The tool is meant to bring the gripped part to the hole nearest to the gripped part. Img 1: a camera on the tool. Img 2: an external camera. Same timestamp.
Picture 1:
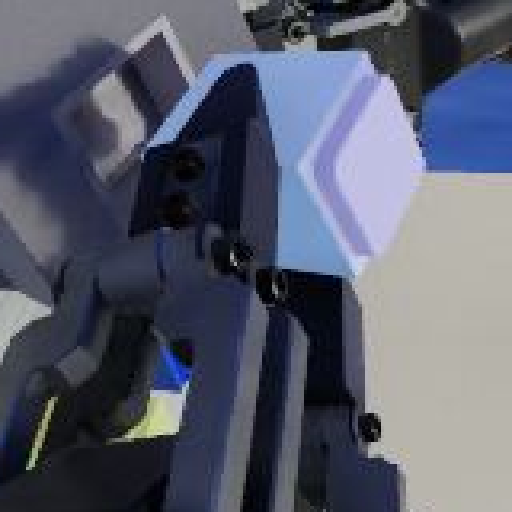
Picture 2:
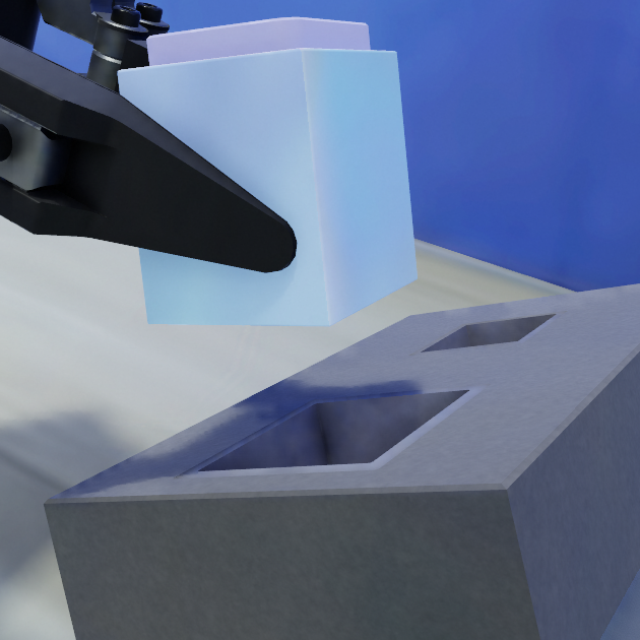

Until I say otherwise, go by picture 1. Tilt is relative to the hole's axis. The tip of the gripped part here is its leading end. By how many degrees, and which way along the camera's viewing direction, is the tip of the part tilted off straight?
6° toward the camera
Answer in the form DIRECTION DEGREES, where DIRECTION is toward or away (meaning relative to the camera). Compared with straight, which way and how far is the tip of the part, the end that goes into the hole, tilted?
toward 6
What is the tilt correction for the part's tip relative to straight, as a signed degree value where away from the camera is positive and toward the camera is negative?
+6°
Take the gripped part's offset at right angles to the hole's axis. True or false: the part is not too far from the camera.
False
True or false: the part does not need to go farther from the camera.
True
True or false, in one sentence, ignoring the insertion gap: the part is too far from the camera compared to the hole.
True, it is too far from the camera.
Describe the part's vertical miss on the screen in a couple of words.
Too far down
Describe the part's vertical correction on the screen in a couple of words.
Move it up
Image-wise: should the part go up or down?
Up
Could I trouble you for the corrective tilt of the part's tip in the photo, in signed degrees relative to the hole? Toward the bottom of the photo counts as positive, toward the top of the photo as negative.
-6°
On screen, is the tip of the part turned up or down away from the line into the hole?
down
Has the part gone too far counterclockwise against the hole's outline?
Yes
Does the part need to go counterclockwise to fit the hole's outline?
No
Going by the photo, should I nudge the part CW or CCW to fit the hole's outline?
Nudge it 5° CW.
